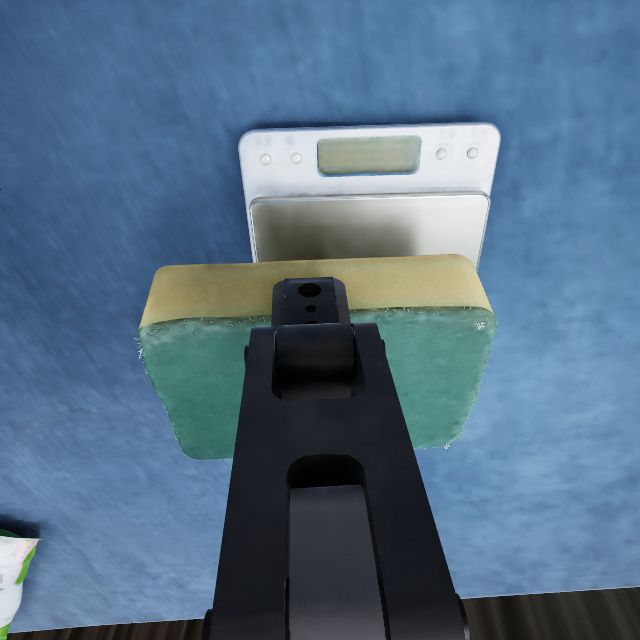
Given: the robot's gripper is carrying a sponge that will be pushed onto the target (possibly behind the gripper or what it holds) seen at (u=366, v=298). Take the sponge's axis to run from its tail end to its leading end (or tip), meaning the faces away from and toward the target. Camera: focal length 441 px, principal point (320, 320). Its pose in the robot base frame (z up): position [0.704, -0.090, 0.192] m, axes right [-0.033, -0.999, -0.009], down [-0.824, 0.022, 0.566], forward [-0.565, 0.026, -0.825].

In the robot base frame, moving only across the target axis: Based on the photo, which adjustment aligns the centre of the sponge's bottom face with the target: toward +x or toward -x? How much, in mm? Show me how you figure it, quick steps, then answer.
Move to the right ≈ 20.8 mm, along [0.05, -1.00, 0.00]
Move away from the viewer ≈ 9.3 mm, along [-1.00, -0.05, 0.00]
x: 20.8 × 0.05 + 9.3 × -1.0 = -8.3 mm
Final answer: -x, 8.3 mm

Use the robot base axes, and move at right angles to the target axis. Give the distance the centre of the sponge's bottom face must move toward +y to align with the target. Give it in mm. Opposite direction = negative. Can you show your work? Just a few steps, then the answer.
Move to the right ≈ 20.8 mm, along [0.05, -1.00, 0.00]
Move away from the viewer ≈ 9.3 mm, along [-1.00, -0.05, 0.00]
y: 20.8 × -1.0 + 9.3 × -0.05 = -21.3 mm
Final answer: -21.3

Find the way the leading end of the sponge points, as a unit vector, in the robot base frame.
[0.10, 0.06, -0.99]

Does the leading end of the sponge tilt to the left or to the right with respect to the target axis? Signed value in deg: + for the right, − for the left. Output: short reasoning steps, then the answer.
Leading end at (318, 336)
10 mm back along its center line: (320, 354)
If it were straight, that would be at (318, 352)
The difference has a component of 1.5 px to the right
At about 2.74 px/mm, that's 1.5 / 2.74 = 0.5 mm
Its tail end leans asin(0.5 / 10) = 3° that way, so its leading end points to the left
Final answer: -3

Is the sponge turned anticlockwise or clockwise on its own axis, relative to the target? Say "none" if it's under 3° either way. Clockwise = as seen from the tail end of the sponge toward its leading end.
none

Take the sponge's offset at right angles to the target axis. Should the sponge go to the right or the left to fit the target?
It should go to the right.

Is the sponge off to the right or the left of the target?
It's off to the left.

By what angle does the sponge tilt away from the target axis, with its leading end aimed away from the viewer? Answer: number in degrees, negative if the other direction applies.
-6

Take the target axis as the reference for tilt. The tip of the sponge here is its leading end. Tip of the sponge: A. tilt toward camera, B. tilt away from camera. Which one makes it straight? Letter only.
B

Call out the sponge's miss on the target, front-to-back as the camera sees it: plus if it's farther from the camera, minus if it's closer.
-9.3 mm

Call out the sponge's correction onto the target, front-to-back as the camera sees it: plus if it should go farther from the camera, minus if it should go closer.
+9.3 mm

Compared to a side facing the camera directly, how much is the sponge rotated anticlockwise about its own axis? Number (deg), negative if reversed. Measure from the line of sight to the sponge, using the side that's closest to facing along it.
-3
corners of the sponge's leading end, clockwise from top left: (150, 264), (479, 251), (444, 389), (192, 402)
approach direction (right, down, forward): [0.01, -0.57, 0.82]
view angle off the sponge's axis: 42°
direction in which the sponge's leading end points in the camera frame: [-0.05, -0.64, 0.77]
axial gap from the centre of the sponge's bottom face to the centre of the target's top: 39.7 mm
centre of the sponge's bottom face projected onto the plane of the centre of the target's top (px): (319, 284)
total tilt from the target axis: 7°
